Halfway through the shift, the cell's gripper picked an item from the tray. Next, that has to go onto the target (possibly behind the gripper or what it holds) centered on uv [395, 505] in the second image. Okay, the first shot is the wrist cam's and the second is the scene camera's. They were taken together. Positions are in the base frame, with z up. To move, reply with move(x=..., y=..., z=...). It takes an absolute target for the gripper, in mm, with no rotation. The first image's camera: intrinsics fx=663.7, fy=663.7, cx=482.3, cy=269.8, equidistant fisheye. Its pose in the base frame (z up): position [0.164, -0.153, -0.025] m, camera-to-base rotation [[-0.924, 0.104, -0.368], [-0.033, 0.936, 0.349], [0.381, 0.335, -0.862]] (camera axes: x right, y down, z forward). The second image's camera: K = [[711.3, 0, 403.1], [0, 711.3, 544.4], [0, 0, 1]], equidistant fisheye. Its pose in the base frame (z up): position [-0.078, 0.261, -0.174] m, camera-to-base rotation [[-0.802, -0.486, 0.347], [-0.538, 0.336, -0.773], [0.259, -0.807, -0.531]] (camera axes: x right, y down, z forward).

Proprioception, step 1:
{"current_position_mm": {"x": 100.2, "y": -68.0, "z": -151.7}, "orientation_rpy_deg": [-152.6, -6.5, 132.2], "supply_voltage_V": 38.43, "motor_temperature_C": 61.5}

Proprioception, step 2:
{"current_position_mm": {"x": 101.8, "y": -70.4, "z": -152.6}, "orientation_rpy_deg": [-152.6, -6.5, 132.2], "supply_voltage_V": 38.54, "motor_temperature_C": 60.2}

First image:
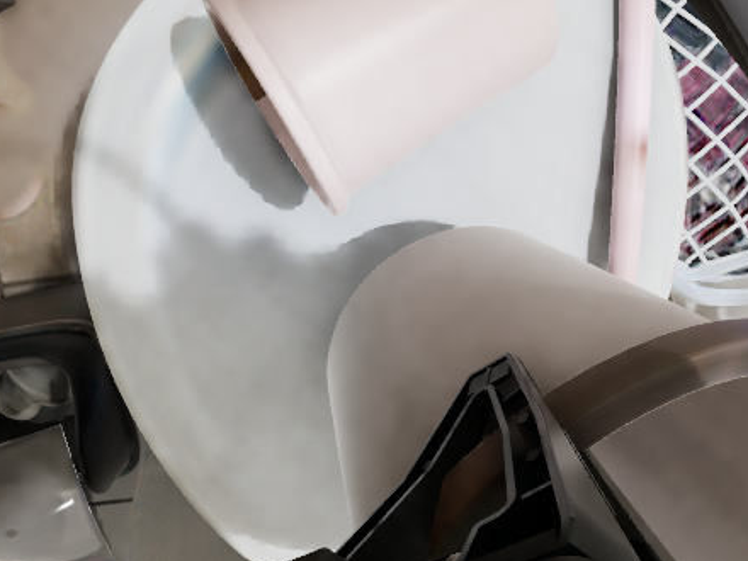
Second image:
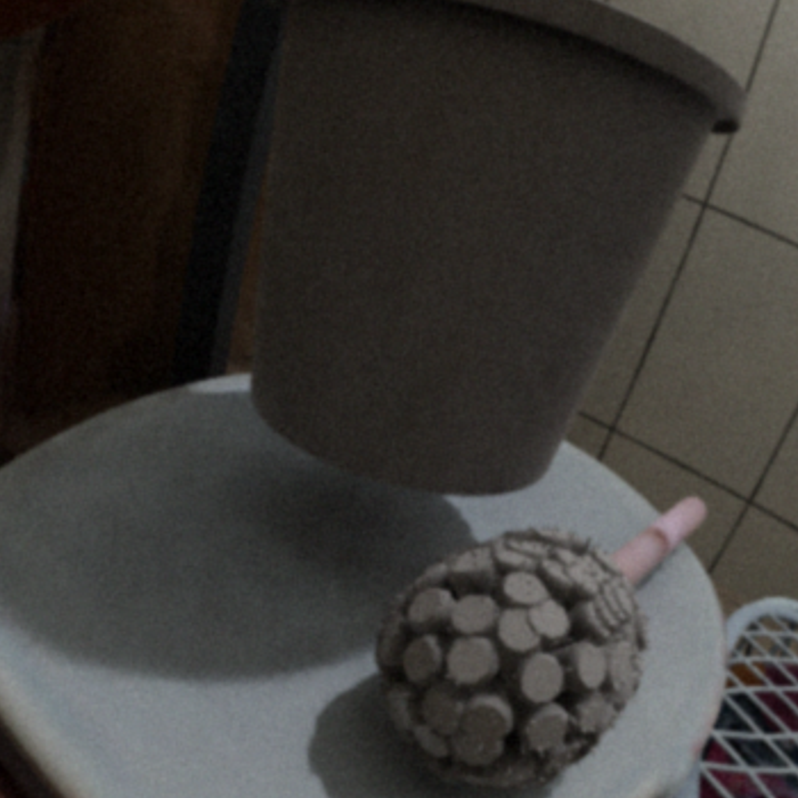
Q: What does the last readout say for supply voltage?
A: 38.54 V

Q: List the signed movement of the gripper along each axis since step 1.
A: {"x": 1.6, "y": -2.4, "z": -0.9}

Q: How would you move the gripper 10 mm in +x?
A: move(x=111.8, y=-70.4, z=-152.6)
